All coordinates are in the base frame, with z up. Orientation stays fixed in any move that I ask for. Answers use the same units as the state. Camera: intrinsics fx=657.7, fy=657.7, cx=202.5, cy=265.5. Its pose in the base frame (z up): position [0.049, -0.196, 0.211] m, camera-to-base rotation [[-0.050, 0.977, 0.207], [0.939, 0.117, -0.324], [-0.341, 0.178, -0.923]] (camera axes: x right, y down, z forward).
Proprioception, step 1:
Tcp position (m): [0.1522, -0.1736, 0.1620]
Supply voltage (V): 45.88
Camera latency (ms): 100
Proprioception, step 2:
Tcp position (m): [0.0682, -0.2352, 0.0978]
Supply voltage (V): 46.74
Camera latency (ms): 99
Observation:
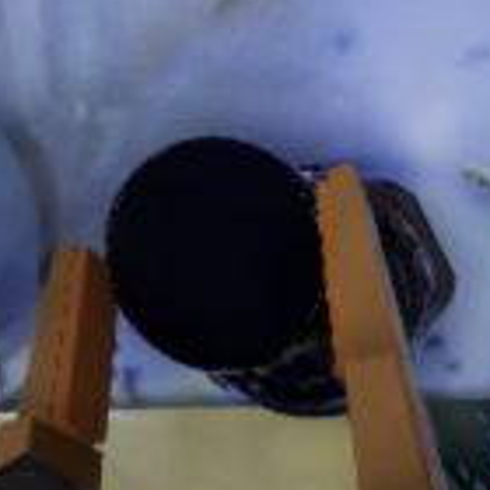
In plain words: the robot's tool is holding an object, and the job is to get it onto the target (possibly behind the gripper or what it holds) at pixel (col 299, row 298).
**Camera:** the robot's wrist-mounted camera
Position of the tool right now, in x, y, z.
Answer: [0.0682, -0.2352, 0.0978]
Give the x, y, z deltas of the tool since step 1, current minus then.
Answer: [-0.0840, -0.0616, -0.0642]
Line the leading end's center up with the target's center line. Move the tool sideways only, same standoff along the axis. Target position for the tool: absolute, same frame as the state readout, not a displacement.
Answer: [0.0761, -0.2203, 0.0978]
